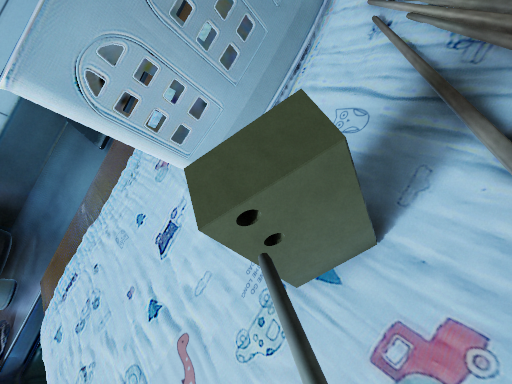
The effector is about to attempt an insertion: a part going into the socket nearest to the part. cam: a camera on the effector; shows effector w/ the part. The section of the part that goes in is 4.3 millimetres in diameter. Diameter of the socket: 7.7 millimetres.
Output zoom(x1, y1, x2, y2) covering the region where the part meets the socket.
zoom(160, 174, 370, 384)
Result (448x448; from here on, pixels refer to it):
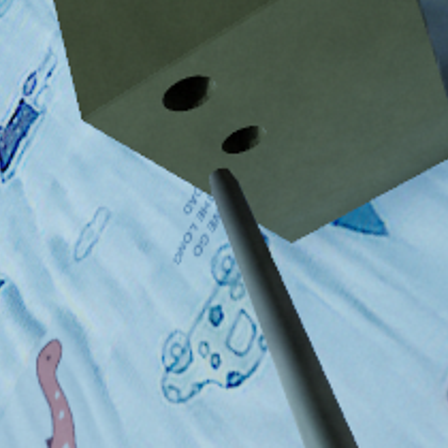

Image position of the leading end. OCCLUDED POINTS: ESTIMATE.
(219, 174)

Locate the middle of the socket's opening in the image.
(189, 94)

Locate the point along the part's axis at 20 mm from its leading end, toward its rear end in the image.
(286, 338)

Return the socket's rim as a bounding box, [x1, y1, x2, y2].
[162, 75, 215, 111]

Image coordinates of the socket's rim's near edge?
(183, 78)

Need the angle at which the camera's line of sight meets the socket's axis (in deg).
56°

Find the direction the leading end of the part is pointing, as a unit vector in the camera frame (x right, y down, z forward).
[-0.32, -0.68, 0.66]

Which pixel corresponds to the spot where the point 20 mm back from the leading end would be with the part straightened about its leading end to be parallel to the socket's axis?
(285, 341)

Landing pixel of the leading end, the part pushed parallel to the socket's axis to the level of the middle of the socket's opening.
(189, 97)

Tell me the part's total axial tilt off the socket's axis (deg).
3°
